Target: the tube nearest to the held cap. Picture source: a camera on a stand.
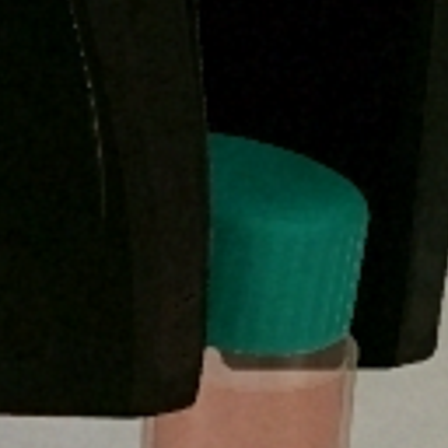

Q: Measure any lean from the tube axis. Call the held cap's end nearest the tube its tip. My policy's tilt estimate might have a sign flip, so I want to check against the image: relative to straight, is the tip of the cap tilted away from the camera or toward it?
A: The tip is tilted toward the camera.
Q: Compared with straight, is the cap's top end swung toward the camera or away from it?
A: The top end is swung away from the camera.
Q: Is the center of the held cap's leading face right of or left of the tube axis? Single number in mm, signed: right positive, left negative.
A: -2.9
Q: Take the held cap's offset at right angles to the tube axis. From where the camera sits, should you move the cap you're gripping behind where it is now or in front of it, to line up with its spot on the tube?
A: In front
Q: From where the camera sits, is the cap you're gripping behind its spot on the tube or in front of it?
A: Behind
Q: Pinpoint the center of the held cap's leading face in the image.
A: (219, 298)
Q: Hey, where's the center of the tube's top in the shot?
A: (252, 342)
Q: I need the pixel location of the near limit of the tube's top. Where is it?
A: (249, 389)
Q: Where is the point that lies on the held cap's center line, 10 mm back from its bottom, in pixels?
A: (243, 182)
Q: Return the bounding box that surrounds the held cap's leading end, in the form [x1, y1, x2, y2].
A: [85, 244, 350, 356]
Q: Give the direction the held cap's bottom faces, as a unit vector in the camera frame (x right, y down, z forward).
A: [-0.26, 0.89, 0.38]
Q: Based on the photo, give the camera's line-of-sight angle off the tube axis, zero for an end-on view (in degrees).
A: 65°
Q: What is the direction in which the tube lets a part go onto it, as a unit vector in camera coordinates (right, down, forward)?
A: [-0.15, 0.88, 0.45]
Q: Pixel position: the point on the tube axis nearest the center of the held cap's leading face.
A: (254, 315)
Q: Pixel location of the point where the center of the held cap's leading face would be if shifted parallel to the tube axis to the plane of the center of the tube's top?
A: (217, 325)
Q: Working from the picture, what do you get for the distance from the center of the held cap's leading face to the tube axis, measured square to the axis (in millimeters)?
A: 4.0 mm
